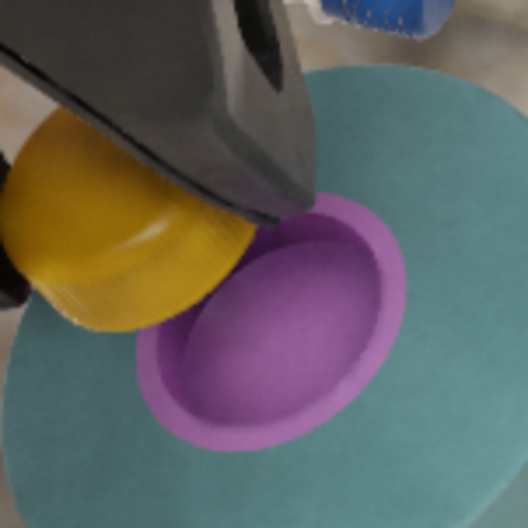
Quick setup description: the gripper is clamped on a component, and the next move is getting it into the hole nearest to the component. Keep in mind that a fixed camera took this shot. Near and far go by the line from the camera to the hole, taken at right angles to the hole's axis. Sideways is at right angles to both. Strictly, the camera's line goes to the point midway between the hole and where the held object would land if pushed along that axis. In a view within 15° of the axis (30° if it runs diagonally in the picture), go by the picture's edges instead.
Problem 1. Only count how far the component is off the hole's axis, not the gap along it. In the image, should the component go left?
No

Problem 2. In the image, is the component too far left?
Yes

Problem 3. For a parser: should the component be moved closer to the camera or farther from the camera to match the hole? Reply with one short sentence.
It should be moved closer to the camera.

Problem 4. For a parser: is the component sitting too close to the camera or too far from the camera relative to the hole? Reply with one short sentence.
It is too far from the camera.

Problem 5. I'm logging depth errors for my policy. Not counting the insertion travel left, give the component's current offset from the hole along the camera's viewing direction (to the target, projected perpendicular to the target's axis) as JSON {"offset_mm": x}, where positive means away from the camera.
{"offset_mm": 3.9}
